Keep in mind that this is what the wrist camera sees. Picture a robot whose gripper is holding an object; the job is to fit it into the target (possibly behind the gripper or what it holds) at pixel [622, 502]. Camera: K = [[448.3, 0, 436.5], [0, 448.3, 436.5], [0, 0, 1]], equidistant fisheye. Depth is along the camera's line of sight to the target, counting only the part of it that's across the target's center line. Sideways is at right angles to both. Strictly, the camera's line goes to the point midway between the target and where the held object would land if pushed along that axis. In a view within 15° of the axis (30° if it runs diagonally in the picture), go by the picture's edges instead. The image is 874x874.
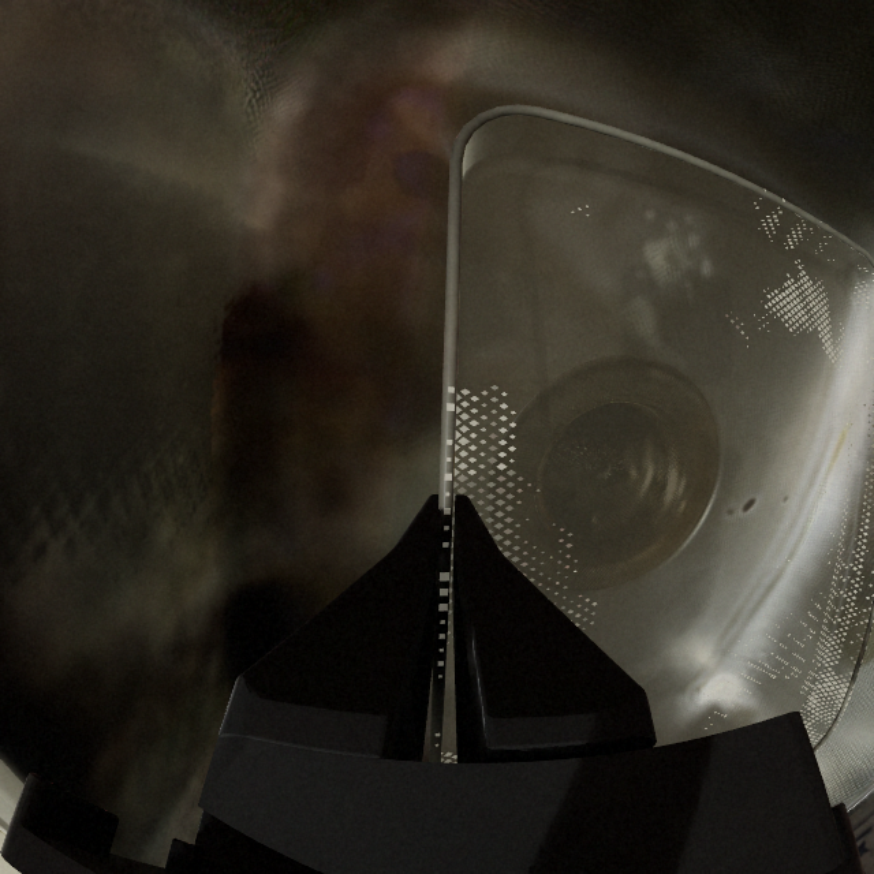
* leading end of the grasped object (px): (726, 535)
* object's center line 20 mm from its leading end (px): (763, 546)
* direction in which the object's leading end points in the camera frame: [-0.16, -0.02, 0.99]
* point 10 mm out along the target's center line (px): (631, 513)
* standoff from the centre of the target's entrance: 49.5 mm
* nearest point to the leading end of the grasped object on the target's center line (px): (673, 564)
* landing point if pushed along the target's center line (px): (666, 481)
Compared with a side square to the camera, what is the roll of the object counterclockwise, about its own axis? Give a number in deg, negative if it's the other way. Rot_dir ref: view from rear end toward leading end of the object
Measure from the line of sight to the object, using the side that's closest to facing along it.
15.1
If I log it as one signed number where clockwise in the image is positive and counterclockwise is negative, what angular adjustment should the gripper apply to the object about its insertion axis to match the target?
5.7°
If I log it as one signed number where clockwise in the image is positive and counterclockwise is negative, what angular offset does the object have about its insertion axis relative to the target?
-5.7°
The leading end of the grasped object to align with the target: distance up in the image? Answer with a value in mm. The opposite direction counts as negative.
-21.7
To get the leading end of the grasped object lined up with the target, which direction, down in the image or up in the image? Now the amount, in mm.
down, 21.7 mm
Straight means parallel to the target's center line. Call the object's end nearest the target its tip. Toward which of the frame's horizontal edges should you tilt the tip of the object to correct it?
Toward the top edge
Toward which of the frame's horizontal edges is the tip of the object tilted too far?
Toward the bottom edge
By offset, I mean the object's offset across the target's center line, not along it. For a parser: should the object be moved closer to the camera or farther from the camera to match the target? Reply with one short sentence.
It should be moved closer to the camera.
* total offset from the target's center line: 24.2 mm
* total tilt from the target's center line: 19.5 deg
